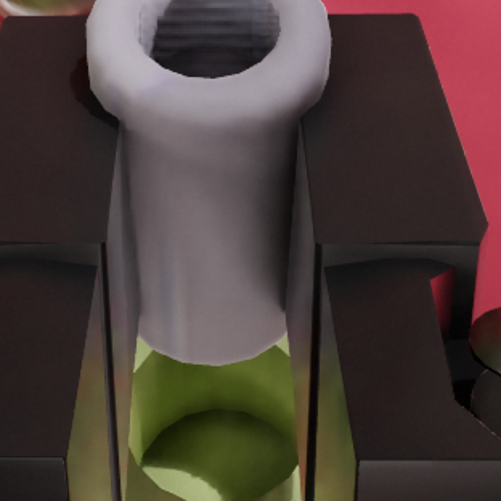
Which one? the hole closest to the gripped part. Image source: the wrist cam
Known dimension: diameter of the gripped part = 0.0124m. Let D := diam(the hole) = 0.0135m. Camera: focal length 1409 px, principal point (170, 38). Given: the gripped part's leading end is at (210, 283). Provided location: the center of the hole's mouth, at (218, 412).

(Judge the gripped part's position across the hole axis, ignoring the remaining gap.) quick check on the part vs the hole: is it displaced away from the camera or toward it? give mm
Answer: away from the camera, 1.8 mm

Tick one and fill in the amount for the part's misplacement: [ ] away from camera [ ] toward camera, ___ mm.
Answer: Away from camera, 1.8 mm

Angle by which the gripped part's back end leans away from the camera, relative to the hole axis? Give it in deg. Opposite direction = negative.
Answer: 1
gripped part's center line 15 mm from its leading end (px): (209, 139)
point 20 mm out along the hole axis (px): (213, 261)
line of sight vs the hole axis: 26°
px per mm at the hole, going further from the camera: 13.3
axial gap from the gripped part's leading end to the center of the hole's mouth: 14.5 mm
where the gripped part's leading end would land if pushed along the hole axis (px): (214, 388)
